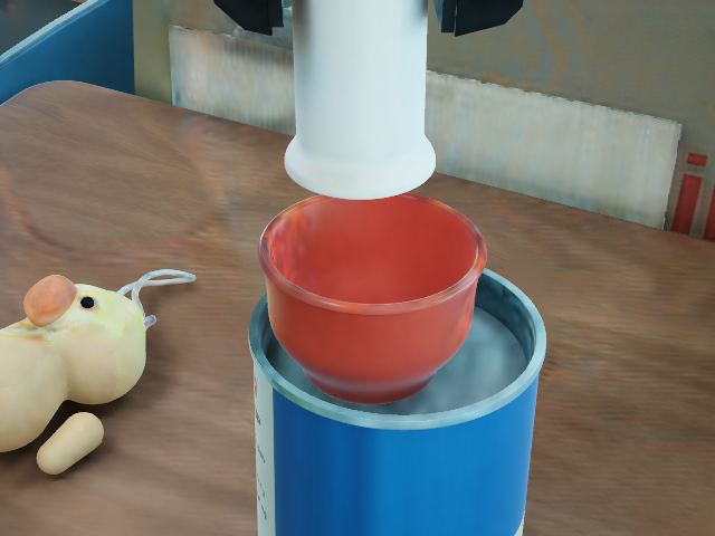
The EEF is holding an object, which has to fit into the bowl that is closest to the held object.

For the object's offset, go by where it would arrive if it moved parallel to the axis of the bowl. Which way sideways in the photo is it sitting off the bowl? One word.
left
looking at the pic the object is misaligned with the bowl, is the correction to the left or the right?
to the right
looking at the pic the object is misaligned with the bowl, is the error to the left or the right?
to the left
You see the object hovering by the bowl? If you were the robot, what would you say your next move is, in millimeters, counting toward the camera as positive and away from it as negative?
-5.0 mm
